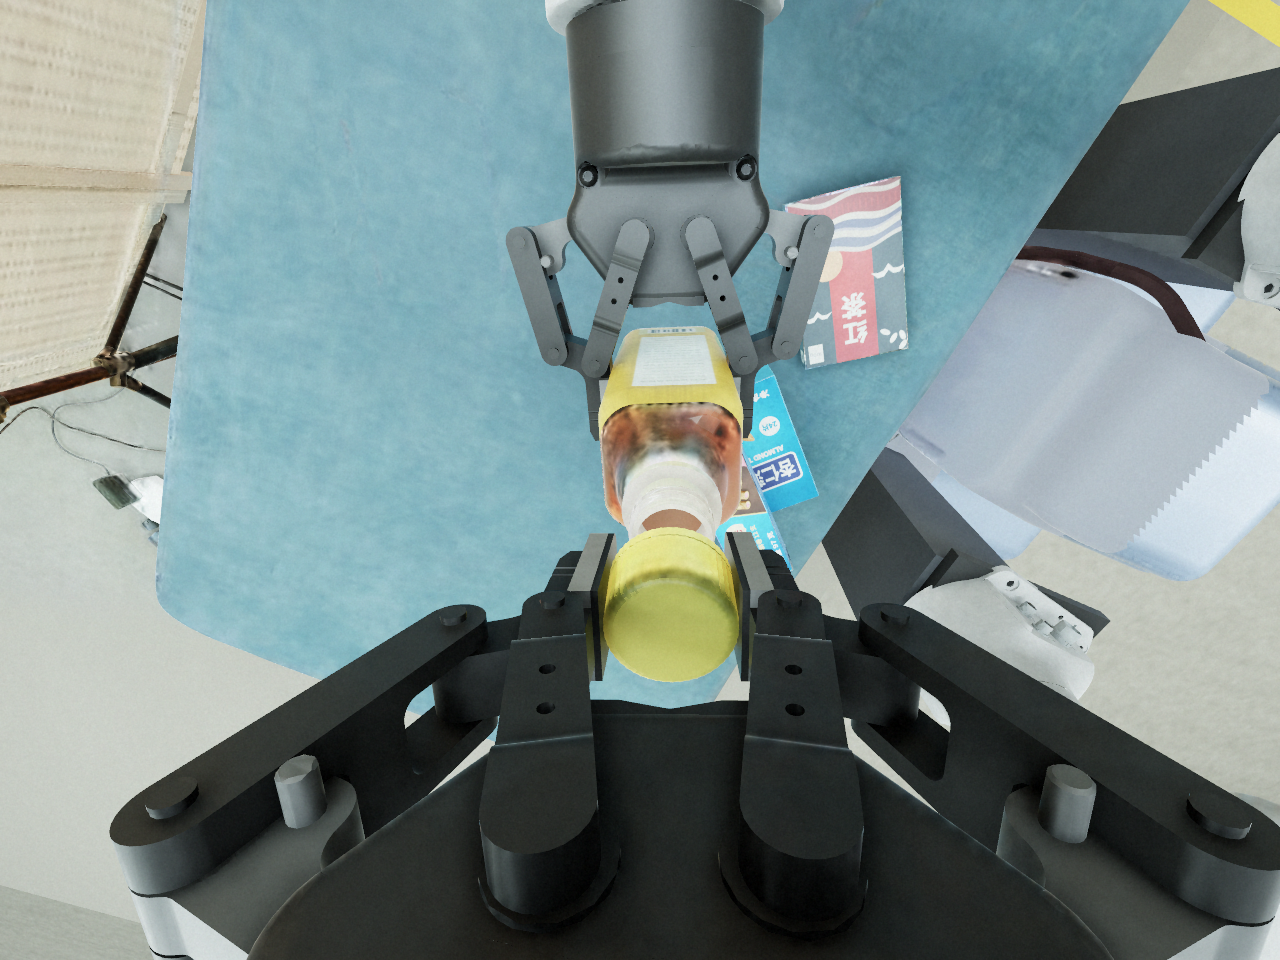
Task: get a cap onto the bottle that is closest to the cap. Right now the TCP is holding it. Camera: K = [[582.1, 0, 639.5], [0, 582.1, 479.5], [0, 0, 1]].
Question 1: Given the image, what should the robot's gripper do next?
Shift the cap 6 mm away from the viewer. Then slide it straight on.
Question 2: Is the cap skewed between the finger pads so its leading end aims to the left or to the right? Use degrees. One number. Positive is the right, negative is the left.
0
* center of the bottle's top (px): [671, 540]
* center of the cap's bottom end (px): [670, 578]
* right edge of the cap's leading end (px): [731, 578]
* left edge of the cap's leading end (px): [609, 577]
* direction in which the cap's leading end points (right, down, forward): [0.04, -0.42, 0.90]
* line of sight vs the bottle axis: 31 degrees
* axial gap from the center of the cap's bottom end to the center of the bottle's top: 29 mm
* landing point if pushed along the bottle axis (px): [670, 523]
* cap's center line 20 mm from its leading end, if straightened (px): [670, 629]
